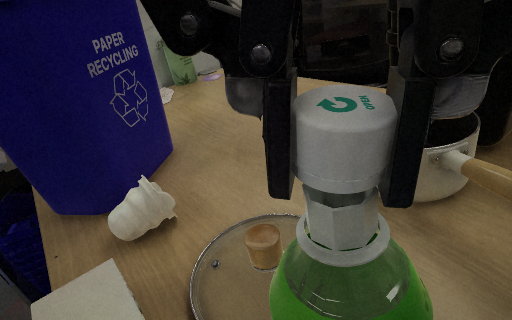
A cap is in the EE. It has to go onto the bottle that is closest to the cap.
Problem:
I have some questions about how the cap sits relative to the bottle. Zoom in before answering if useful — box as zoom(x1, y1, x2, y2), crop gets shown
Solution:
zoom(270, 50, 430, 210)
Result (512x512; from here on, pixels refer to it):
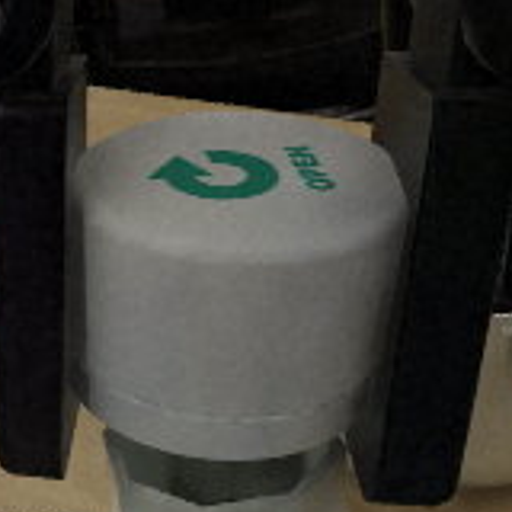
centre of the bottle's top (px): (217, 438)
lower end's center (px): (215, 363)
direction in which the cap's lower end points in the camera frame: [0.07, 0.82, 0.57]
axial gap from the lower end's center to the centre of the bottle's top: 9.0 mm
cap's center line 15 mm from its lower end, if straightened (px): (206, 225)
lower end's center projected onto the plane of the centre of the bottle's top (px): (219, 437)
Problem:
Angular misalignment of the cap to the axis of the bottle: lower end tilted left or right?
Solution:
left
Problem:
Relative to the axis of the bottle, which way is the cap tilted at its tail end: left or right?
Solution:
right
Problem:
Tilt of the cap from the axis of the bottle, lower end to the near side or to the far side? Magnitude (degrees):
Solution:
far side, 4°
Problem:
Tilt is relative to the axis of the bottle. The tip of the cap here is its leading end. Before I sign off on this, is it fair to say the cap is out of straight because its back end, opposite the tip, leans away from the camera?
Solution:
No
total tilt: 8°
